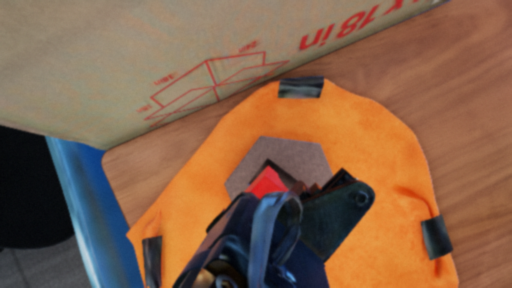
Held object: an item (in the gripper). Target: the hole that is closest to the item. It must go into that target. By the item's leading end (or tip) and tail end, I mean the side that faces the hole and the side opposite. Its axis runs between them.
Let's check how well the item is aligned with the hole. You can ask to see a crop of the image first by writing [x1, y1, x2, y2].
[220, 140, 350, 270]
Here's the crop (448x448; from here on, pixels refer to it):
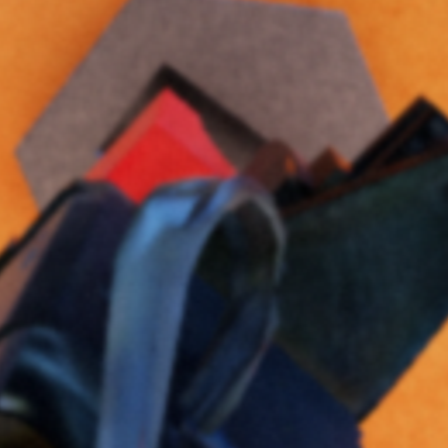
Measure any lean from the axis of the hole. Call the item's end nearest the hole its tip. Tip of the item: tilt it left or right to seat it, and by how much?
Left by 8°
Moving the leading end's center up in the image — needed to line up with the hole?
yes
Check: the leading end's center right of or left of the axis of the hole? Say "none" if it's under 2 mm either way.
left
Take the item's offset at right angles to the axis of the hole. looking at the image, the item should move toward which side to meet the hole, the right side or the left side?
the right side
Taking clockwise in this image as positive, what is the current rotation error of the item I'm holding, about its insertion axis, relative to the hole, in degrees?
+4°
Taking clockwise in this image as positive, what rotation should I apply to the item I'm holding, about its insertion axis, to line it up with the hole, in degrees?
-4°
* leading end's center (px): [221, 220]
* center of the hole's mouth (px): [220, 177]
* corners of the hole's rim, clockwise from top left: [164, 61], [346, 200], [276, 293], [93, 154]
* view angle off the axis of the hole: 14°
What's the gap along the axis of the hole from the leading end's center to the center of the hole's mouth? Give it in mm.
Can't tell exactly from nearly end-on: probably 9 to 31 mm. A side view would help.
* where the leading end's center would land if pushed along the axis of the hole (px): [205, 194]
